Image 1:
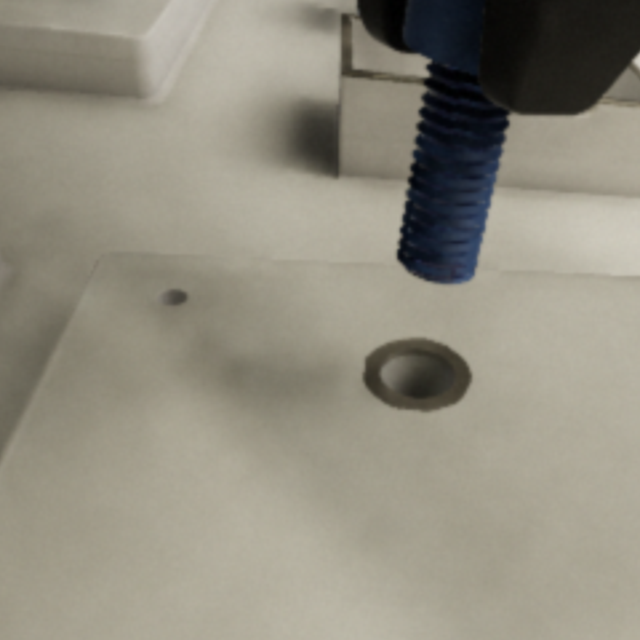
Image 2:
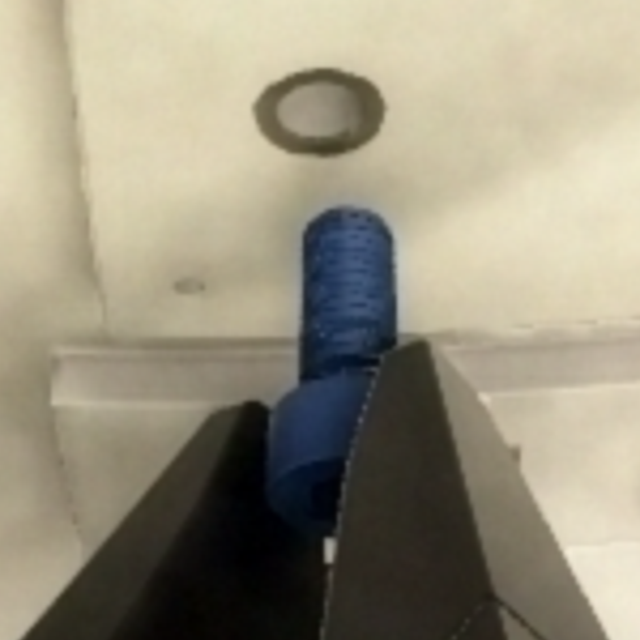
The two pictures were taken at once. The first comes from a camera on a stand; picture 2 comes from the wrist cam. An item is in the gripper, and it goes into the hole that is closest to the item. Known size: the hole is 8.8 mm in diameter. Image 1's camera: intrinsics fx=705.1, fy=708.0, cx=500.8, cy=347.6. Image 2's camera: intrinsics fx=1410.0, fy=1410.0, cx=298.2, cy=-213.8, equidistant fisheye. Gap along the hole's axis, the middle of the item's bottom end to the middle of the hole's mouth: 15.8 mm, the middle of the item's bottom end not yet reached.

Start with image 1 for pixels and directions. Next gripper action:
Tilt the item's rear end 4° to the left and 4° toward the viewer, pivoting on its leading end. Shift the item 0.5 mm to the left and 1.6 mm away from the viewer. Then slide it straight in.
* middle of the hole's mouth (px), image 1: (418, 372)
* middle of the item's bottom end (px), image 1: (435, 265)
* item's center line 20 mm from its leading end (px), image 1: (475, 61)
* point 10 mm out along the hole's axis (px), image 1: (426, 302)
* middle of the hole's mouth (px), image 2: (320, 114)
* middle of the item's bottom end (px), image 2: (348, 237)
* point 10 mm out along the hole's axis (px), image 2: (326, 191)
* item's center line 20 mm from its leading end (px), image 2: (349, 416)
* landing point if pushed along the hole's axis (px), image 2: (337, 112)
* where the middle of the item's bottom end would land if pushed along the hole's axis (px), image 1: (421, 382)
